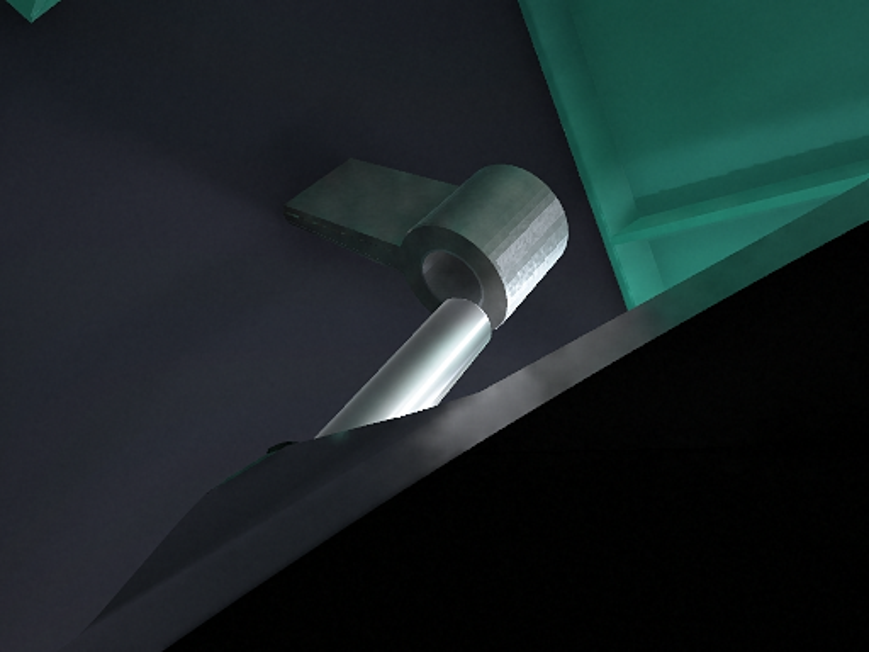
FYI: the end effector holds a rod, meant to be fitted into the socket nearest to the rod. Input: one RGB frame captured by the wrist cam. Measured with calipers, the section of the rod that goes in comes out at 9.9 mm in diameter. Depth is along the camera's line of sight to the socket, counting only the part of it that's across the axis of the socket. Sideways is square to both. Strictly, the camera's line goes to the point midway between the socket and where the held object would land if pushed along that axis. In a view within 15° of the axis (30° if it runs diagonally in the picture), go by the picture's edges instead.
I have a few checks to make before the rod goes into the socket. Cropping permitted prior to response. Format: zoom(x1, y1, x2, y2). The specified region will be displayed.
zoom(320, 190, 560, 430)
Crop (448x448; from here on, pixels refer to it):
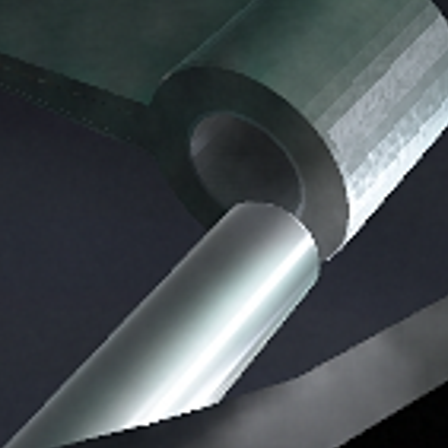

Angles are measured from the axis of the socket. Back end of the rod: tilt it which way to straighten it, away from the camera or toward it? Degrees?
Away from the camera, 5°

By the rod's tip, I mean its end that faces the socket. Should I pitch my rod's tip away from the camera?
No.

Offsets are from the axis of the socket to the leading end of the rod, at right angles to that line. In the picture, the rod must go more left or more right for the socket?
More left

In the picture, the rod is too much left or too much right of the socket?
Too much right

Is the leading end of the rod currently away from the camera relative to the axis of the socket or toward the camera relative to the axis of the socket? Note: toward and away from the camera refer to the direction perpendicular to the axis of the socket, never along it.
away
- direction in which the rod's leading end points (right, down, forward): [0.53, -0.57, 0.63]
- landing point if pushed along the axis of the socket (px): (283, 233)
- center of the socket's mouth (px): (244, 171)
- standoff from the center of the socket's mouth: 1.3 mm
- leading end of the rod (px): (275, 242)
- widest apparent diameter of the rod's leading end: 110 px
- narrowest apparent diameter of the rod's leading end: 72 px
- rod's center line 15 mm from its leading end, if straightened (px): (177, 349)
